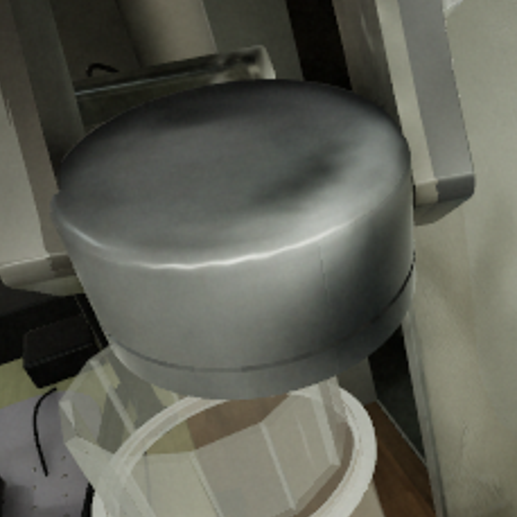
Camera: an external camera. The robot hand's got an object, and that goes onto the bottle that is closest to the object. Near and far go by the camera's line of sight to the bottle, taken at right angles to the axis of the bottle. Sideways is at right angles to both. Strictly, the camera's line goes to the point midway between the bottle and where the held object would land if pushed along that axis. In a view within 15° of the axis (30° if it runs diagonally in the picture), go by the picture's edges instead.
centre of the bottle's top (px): [194, 368]
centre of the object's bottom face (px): [264, 287]
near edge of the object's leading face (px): [310, 392]
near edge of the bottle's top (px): [215, 450]
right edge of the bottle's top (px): [320, 326]
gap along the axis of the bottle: 6 mm
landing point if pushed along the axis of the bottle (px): [277, 326]
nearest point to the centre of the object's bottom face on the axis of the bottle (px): [177, 329]
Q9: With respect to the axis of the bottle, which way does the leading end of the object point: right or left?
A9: left
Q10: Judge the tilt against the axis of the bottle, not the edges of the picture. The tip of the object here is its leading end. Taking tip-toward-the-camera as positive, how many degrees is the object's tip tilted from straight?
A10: -11 degrees
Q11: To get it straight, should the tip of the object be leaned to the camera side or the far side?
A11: Lean it 11° to the camera side.
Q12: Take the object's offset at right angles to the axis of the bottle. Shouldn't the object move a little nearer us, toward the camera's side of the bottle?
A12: Yes
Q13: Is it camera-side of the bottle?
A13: No.
